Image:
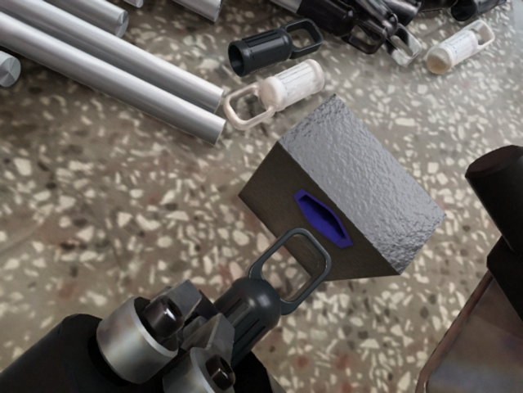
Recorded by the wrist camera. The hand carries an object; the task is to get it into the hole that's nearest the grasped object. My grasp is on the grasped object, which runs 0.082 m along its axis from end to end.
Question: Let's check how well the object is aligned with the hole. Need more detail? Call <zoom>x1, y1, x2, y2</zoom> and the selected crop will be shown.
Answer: <zoom>190, 140, 420, 370</zoom>
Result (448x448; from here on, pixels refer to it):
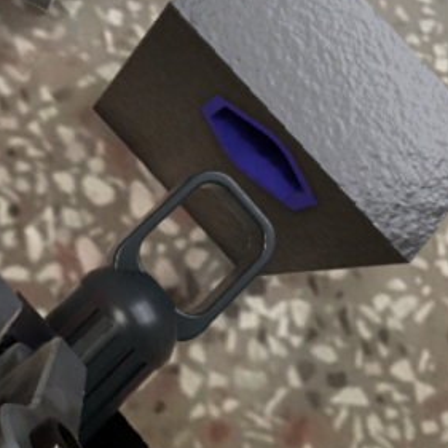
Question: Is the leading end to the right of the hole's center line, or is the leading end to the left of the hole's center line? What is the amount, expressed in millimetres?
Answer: right, 6.1 mm
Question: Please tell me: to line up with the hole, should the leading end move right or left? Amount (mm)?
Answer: left, 6.1 mm
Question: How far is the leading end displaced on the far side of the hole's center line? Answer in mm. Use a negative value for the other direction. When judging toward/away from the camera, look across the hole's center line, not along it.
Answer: -10.6
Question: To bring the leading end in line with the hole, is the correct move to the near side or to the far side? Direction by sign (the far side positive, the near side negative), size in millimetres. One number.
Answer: 10.6
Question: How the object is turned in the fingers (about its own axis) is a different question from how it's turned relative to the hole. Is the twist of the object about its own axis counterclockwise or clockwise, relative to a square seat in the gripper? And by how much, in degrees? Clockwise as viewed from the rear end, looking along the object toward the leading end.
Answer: counterclockwise, 4.9°
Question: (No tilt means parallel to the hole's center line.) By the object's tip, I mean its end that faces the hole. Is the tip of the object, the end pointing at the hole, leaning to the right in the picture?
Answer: Yes
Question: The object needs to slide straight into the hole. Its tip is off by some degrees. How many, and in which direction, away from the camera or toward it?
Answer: 3.9 degrees, toward the camera.
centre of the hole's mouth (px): [256, 154]
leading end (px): [244, 200]
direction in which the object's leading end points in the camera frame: [0.72, -0.62, 0.30]
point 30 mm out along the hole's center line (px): [183, 228]
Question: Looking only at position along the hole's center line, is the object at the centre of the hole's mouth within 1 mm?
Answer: no
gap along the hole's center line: 17.0 mm
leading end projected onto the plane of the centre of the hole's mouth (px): [286, 156]
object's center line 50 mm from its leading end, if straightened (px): [102, 350]
